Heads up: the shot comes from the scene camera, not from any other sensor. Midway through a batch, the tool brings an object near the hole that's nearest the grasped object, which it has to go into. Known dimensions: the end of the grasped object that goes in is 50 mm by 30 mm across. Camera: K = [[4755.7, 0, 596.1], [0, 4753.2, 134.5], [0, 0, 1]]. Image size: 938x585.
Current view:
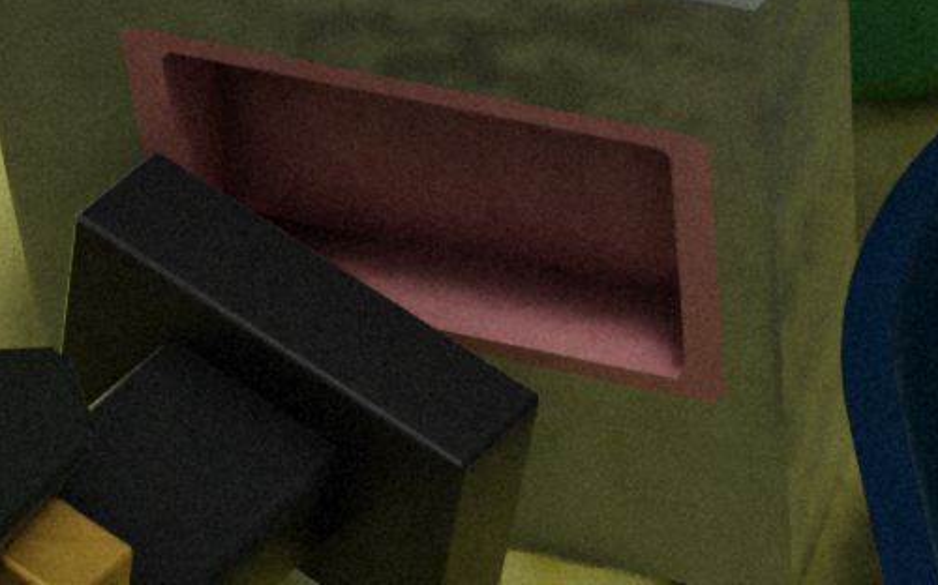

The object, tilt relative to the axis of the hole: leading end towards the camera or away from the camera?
Away
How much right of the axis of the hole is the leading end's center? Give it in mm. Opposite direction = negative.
-2.3
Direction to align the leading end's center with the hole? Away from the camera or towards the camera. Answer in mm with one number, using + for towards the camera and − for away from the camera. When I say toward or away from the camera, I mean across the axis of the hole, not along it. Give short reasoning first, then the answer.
Leading end at (331, 364), hole at (426, 217)
Gap along the axis ≈ 16.8 mm
Pushed straight in, it lands at (386, 249)
Its miss has a component of 45.4 px away from the camera
Scale that way ≈ 5.87 px/mm
Offset = 45.4 / 5.87 = 7.7 mm
So: 7.7
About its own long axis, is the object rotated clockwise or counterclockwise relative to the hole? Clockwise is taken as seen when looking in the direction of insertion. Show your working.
Across its leading end, its midline runs from (144, 243) to (524, 489)
Matched to the hole, that would run from (144, 274) to (527, 458)
So it's rolled about 10° clockwise
So: Clockwise
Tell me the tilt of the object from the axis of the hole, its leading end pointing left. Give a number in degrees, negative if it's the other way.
-18
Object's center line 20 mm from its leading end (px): (210, 471)
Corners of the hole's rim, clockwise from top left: (160, 50), (669, 150), (686, 381), (201, 279)
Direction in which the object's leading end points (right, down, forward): [0.57, -0.51, 0.64]
